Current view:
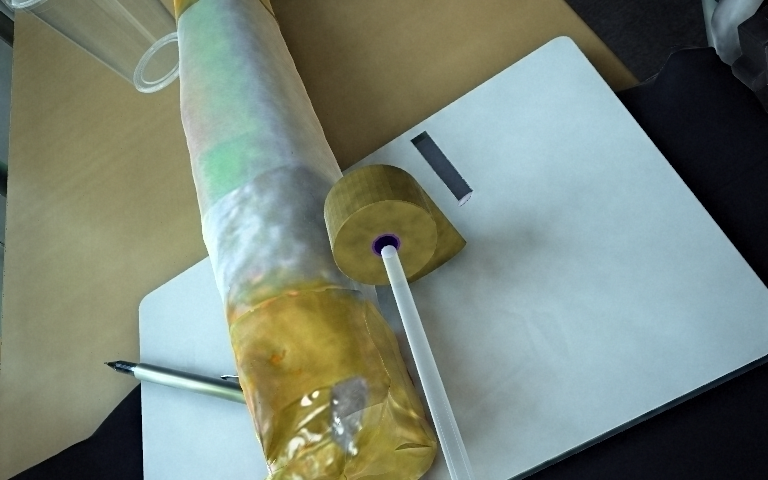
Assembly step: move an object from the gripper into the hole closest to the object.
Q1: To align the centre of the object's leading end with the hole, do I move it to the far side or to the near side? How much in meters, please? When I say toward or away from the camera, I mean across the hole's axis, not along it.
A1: 0.004 m to the far side
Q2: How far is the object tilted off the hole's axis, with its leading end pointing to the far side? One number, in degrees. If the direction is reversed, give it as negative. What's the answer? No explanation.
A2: 7
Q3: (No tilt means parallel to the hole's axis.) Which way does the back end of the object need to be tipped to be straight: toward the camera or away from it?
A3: The back end needs to be tipped away from the camera.
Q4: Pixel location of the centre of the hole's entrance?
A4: (386, 245)
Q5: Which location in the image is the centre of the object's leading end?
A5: (388, 251)
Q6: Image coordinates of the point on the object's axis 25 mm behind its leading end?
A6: (400, 288)
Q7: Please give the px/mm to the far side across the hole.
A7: 1.9
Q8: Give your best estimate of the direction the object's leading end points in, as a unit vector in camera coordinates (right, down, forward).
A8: [-0.17, -0.51, 0.84]
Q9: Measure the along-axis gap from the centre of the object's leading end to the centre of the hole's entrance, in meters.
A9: 0.008
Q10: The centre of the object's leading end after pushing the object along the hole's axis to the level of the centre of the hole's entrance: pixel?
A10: (384, 238)
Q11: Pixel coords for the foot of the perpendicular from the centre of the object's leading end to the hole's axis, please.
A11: (390, 258)
